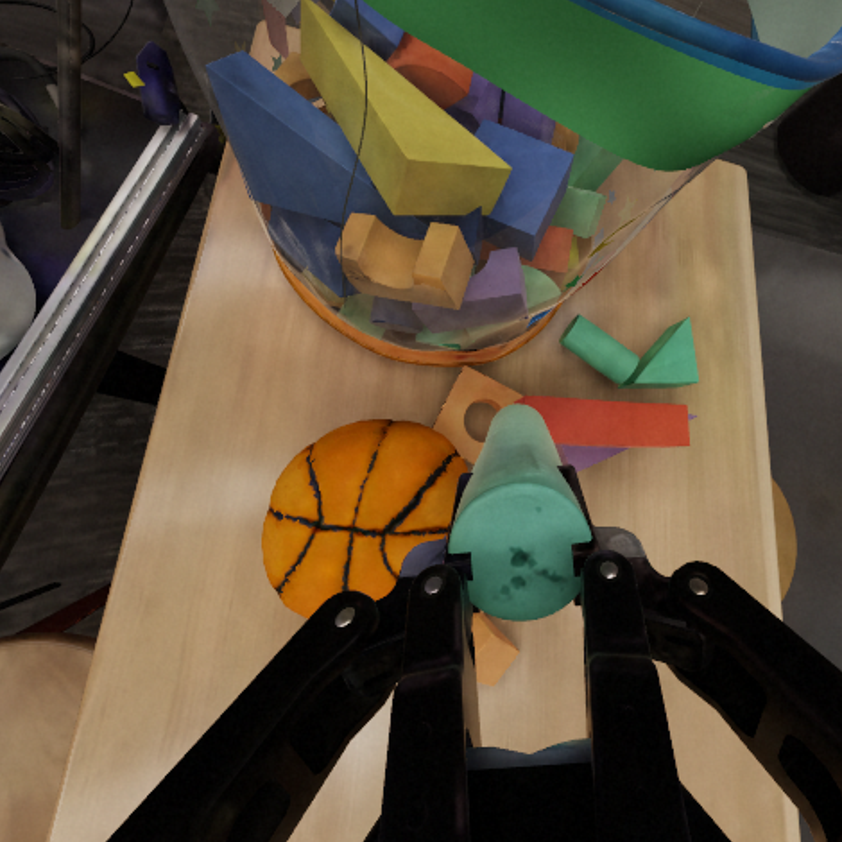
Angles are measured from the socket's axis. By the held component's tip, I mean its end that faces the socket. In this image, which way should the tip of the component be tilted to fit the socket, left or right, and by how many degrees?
Left, 14.9 degrees

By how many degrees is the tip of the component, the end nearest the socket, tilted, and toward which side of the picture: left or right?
14.9° to the right

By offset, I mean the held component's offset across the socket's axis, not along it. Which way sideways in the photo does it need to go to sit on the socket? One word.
left

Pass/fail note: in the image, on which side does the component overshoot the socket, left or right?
Right

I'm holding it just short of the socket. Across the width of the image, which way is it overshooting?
To the right.

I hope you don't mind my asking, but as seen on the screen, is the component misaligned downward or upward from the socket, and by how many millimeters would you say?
Downward, 16 mm

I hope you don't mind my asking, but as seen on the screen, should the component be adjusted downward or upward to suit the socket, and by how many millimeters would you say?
Upward, 16 mm

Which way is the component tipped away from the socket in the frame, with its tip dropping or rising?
rising

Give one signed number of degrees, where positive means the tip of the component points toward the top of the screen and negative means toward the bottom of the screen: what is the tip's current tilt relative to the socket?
15.4

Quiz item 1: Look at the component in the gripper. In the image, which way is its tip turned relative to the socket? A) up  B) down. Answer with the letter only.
A
